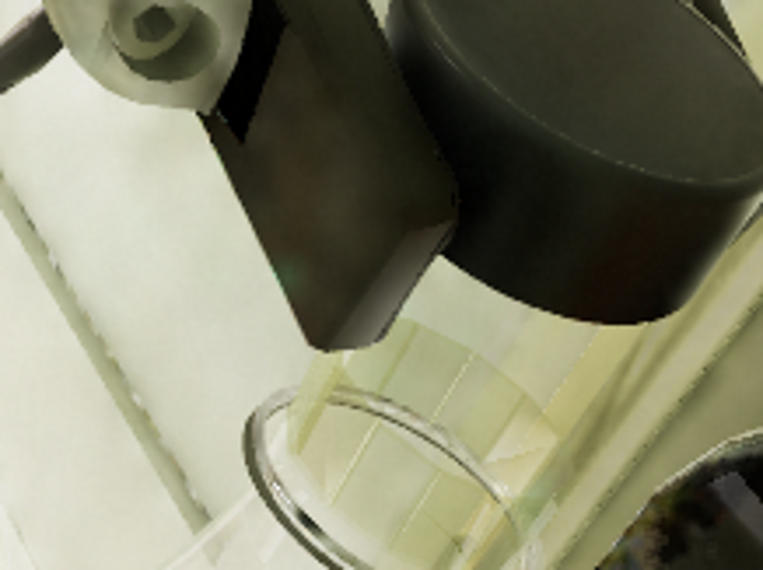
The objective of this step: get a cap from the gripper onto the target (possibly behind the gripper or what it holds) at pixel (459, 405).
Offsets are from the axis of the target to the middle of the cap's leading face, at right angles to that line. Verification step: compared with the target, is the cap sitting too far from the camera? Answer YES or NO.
YES
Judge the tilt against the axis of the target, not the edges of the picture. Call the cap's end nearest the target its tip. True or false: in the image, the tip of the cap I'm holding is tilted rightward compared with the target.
True
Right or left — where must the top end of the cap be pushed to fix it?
It must be pushed to the right.
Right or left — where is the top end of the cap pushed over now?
It is pushed over to the left.
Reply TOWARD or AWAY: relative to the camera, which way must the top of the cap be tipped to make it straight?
AWAY
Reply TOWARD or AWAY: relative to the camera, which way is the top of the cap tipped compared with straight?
TOWARD
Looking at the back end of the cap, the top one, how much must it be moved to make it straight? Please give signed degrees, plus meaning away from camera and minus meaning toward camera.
+13°
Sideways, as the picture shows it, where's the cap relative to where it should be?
Too far left
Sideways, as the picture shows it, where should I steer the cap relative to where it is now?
Further right
